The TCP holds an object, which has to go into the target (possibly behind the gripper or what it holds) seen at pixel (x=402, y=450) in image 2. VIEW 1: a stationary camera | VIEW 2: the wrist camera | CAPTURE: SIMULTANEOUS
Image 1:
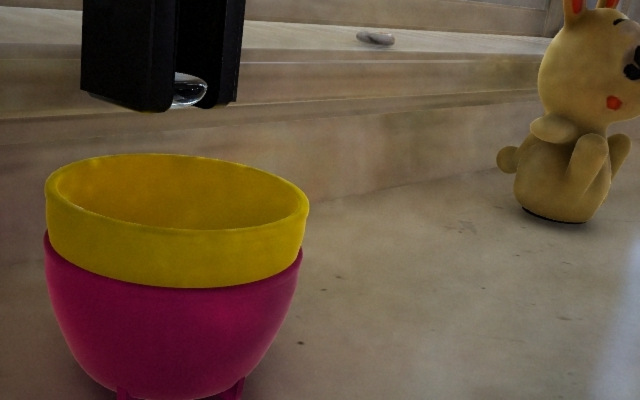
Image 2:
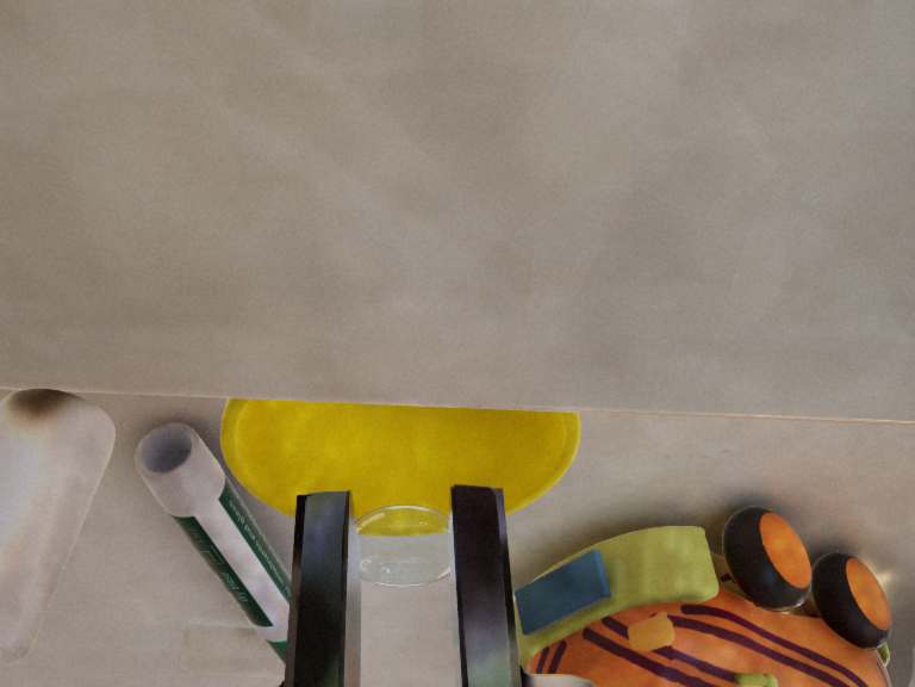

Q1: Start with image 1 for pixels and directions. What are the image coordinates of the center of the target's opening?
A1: [182, 187]
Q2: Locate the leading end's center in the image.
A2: [164, 106]
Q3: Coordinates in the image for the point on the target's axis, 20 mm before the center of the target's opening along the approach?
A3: [188, 101]
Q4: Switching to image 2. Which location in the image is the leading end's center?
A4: [403, 520]
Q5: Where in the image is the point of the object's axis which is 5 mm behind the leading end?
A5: [403, 550]
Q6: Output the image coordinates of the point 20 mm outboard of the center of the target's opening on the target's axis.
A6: [403, 561]
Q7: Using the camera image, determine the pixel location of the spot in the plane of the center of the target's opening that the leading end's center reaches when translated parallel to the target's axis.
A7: [402, 424]
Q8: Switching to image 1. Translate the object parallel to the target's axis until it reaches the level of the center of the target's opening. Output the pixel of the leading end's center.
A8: [159, 178]
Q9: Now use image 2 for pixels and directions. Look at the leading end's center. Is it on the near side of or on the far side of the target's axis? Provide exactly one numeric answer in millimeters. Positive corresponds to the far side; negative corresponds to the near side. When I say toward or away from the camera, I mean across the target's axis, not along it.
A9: -7.6
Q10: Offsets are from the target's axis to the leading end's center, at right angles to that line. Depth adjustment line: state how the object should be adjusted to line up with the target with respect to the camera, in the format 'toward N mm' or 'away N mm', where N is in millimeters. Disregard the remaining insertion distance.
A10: away 7.6 mm
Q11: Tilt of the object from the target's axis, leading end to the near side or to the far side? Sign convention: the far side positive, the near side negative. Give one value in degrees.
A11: 1.2
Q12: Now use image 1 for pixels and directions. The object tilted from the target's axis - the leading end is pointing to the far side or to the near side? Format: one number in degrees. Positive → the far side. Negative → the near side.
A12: -0.9
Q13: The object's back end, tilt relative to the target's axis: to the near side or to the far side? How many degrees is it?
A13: 0.9° to the far side
